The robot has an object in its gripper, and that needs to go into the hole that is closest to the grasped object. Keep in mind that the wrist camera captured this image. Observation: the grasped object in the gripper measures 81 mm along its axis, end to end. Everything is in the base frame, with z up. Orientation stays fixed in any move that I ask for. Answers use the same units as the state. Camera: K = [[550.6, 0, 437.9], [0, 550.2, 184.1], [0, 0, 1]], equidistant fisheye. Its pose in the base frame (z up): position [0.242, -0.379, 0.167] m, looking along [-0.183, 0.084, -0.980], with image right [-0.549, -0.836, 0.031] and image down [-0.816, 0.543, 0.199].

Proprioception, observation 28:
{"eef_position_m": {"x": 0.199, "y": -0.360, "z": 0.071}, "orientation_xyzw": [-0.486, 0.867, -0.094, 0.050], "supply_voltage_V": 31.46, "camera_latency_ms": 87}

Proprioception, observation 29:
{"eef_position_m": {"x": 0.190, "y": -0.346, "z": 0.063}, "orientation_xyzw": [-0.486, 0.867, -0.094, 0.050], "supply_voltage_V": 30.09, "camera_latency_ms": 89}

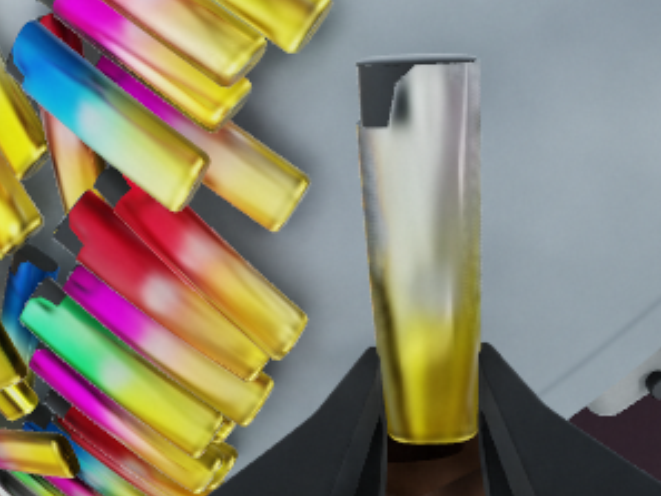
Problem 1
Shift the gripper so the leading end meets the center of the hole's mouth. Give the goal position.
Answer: {"x": 0.189, "y": -0.340, "z": 0.063}
